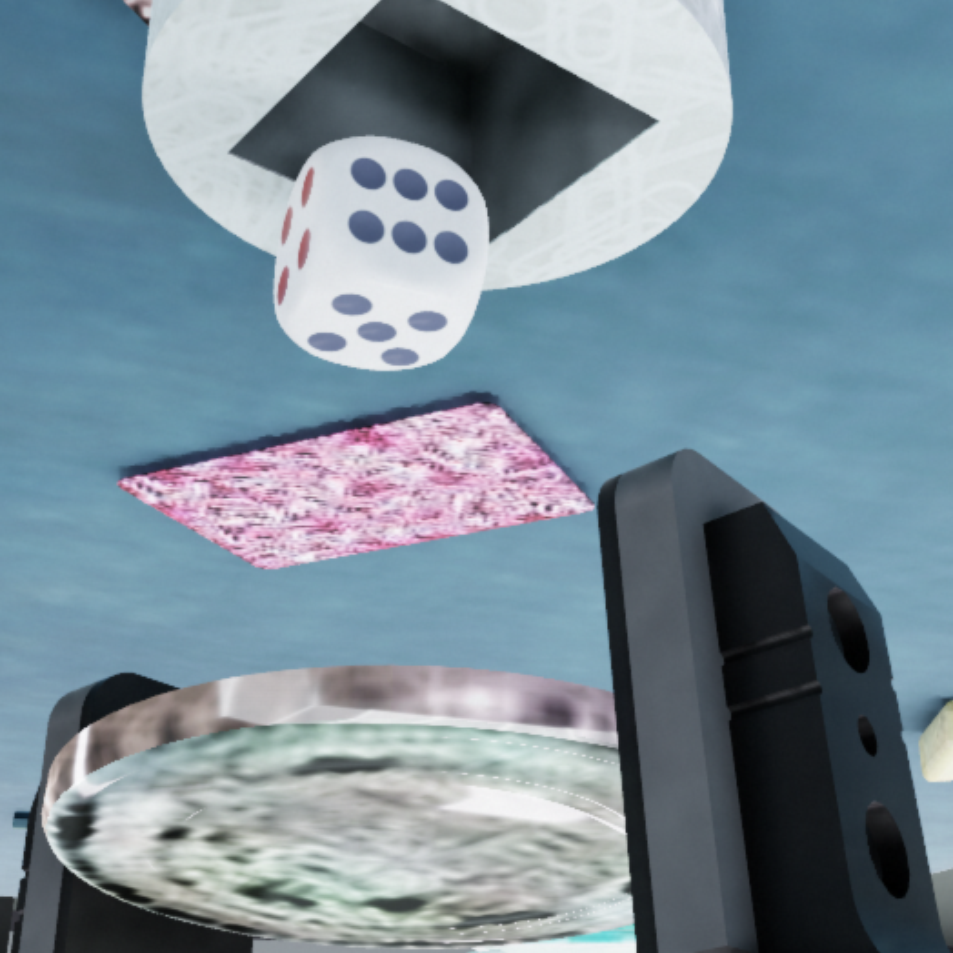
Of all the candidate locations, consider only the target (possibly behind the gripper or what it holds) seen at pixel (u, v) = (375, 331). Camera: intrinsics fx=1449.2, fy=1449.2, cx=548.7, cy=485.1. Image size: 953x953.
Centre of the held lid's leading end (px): [410, 814]
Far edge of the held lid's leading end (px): [402, 913]
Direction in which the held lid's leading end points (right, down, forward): [-0.01, -0.84, 0.53]
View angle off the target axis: 59.9 degrees
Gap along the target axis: 46.8 mm
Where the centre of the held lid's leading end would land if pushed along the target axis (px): [420, 340]
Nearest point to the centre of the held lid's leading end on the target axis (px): [358, 811]

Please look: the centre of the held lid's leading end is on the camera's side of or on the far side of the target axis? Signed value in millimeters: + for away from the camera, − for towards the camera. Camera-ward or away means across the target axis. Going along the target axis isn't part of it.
1.3

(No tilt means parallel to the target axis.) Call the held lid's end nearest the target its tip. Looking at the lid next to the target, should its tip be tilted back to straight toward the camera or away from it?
Its tip should be tilted back toward the camera.

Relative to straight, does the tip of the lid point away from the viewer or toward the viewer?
away
